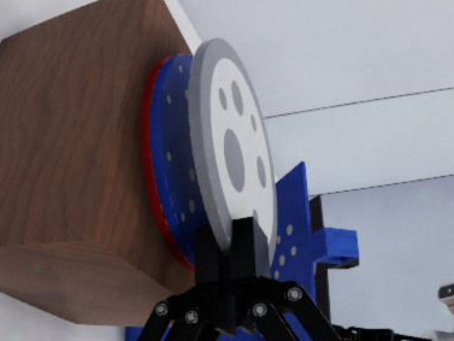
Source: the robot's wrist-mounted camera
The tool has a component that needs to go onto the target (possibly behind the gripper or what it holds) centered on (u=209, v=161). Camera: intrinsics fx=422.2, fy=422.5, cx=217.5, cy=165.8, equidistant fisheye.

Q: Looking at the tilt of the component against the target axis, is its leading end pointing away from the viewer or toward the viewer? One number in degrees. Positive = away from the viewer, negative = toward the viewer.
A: 1

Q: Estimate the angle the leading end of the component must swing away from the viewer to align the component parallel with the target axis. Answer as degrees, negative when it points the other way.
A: -1

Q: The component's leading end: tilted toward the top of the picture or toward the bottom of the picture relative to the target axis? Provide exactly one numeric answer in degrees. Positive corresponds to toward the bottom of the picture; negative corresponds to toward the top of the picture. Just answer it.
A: 1

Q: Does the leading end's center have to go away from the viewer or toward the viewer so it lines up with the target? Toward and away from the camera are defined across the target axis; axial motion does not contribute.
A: Away

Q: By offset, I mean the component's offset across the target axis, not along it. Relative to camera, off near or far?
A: Near

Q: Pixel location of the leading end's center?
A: (237,157)

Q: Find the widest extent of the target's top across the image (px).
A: 219

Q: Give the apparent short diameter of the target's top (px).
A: 72

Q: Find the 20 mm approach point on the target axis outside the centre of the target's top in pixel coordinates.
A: (255,154)

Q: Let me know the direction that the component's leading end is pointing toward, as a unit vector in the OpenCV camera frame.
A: [-0.93, 0.17, 0.32]

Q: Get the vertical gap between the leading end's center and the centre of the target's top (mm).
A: 15.5

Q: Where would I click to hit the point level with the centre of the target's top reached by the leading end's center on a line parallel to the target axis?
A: (200,163)

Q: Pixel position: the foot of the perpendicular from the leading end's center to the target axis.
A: (244,155)
